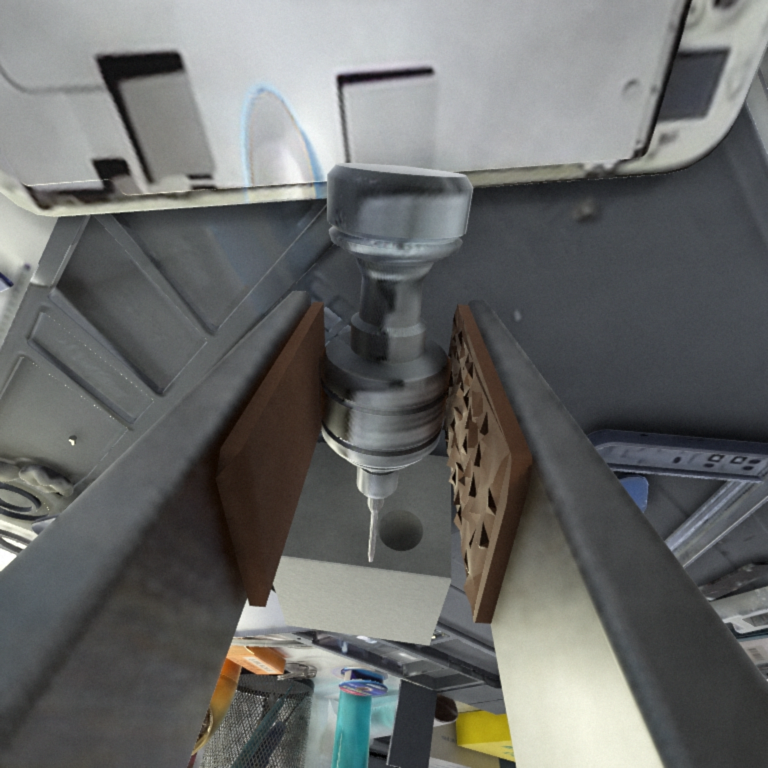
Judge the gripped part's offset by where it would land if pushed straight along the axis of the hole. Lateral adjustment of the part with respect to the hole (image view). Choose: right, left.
Right

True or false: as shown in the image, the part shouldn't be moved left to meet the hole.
True

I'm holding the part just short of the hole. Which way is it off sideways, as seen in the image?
Left.

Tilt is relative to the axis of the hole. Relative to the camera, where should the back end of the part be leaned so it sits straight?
Toward the camera

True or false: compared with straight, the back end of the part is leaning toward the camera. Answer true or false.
false

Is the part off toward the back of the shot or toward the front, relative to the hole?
Toward the front

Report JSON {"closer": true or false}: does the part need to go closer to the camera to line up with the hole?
{"closer": false}

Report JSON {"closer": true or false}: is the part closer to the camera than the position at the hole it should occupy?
{"closer": true}
